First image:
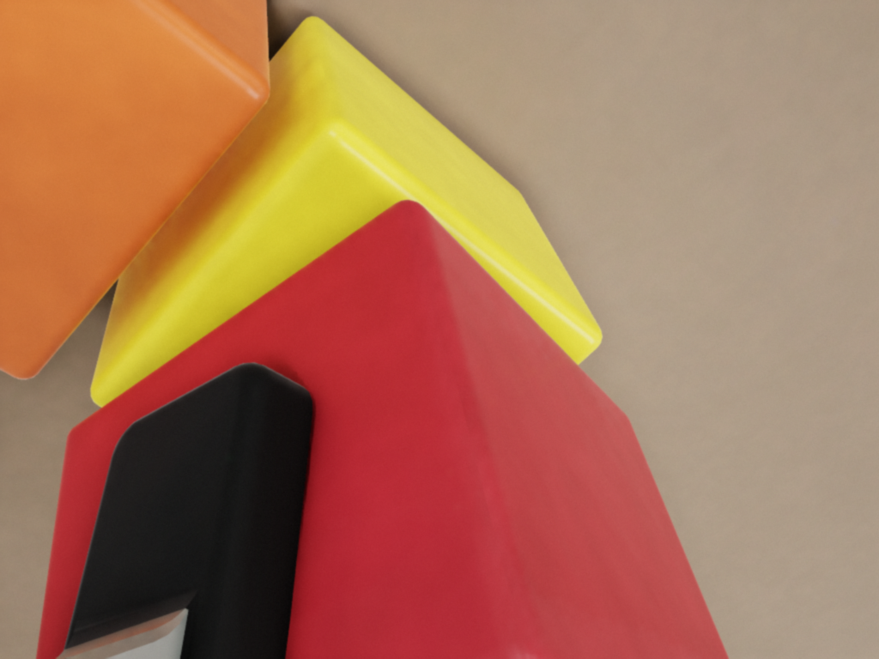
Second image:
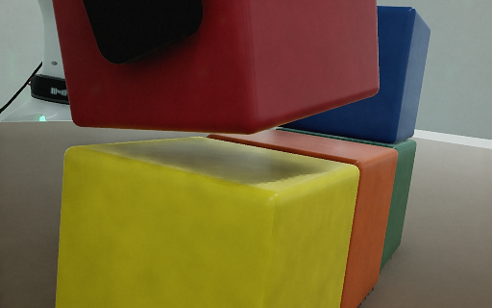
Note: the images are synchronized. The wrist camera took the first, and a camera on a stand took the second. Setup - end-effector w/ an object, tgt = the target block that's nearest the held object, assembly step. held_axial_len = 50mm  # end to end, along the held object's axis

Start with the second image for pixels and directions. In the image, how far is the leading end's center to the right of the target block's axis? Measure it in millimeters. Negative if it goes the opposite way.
0.1
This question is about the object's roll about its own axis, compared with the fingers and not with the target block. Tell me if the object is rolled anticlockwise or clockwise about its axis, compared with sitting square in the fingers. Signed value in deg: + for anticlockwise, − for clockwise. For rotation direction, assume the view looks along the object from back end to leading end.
-6
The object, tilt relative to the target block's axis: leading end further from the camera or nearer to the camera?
Further
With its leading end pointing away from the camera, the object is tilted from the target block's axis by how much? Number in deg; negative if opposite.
4
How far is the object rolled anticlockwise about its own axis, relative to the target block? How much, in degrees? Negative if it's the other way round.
-9
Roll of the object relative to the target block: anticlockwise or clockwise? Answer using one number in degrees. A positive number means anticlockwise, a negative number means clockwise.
-9
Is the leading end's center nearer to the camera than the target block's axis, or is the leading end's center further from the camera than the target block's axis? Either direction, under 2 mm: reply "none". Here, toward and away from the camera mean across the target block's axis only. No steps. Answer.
none
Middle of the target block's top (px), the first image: (356, 372)
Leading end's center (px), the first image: (366, 419)
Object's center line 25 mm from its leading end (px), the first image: (395, 603)
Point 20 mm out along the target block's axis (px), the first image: (373, 473)
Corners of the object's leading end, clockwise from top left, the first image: (61, 426), (408, 184), (628, 412), (339, 571)
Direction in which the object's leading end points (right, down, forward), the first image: [-0.18, -0.70, 0.69]
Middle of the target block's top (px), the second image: (225, 156)
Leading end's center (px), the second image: (231, 111)
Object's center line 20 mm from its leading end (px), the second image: (222, 18)
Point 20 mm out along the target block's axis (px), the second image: (235, 66)
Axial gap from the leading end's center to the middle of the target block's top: 10.1 mm
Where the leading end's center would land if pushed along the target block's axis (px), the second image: (226, 156)
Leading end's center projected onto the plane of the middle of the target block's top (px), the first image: (359, 371)
